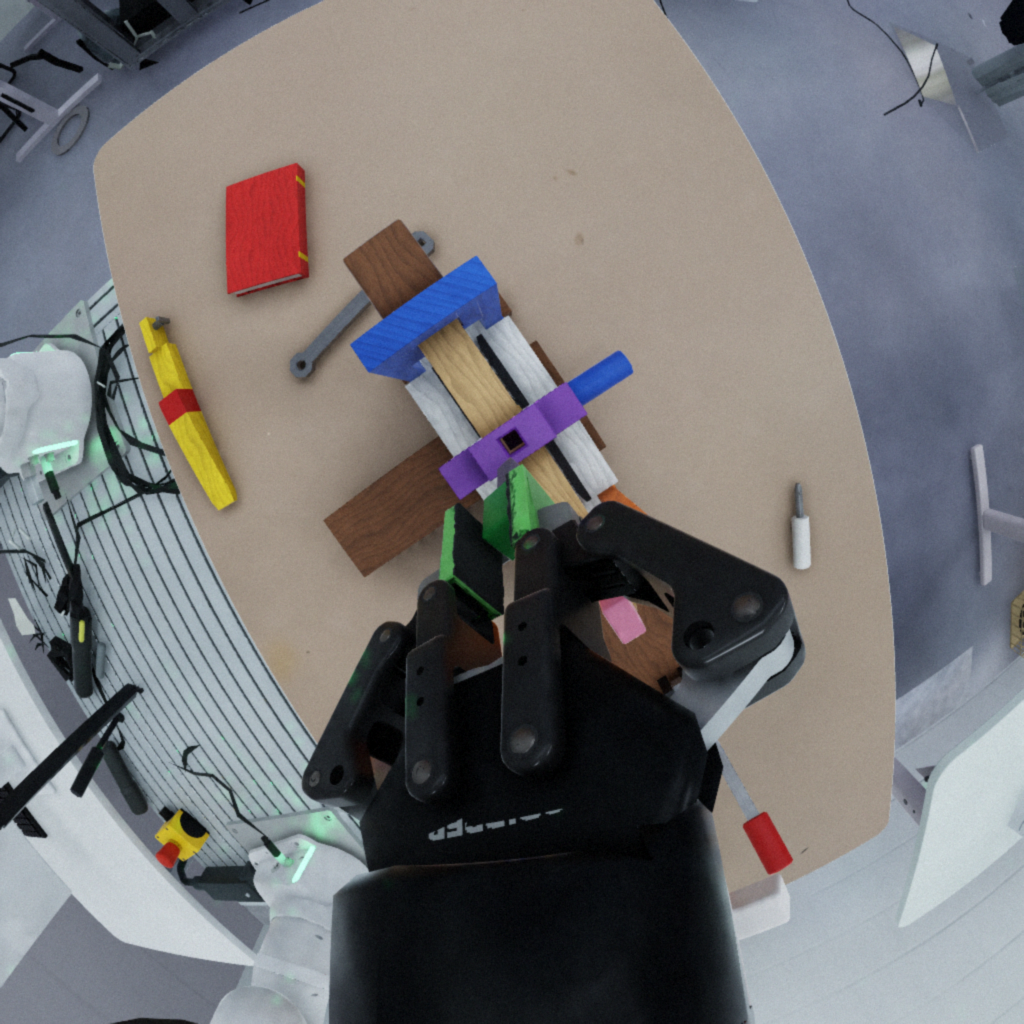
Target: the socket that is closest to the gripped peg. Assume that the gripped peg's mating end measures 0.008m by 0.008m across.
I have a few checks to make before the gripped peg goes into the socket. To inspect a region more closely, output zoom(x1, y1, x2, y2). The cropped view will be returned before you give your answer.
zoom(450, 400, 560, 510)
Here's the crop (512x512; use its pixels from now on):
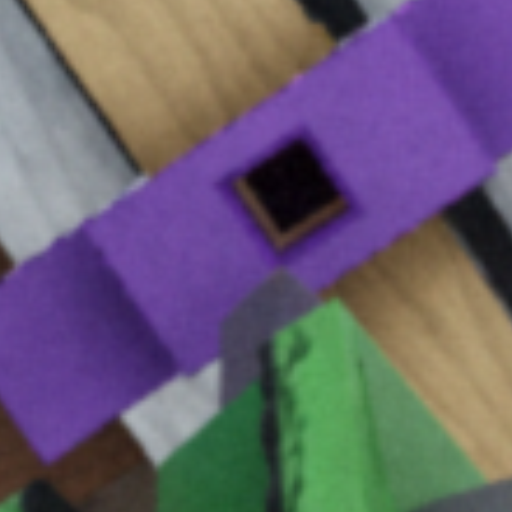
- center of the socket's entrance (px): (289, 198)
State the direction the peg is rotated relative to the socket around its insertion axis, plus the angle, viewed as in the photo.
counterclockwise, 11°
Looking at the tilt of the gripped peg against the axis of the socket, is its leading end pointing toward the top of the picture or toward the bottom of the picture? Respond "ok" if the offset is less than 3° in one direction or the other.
up
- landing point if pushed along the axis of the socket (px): (282, 284)
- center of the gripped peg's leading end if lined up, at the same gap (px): (288, 206)
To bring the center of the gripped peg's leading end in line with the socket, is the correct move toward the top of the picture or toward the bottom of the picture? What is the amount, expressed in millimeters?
up, 8 mm
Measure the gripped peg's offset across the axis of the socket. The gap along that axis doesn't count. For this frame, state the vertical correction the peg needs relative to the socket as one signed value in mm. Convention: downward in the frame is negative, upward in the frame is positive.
+8 mm
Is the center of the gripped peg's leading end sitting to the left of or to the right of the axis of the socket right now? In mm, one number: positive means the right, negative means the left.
-1
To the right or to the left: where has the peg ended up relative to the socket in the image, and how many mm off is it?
To the left, 1 mm
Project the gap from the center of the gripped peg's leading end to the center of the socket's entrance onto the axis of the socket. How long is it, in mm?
Unclear when looking along the axis: roughly 0 to 19 mm. A side view would settle it.
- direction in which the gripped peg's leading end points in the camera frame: [-0.02, -0.56, 0.83]
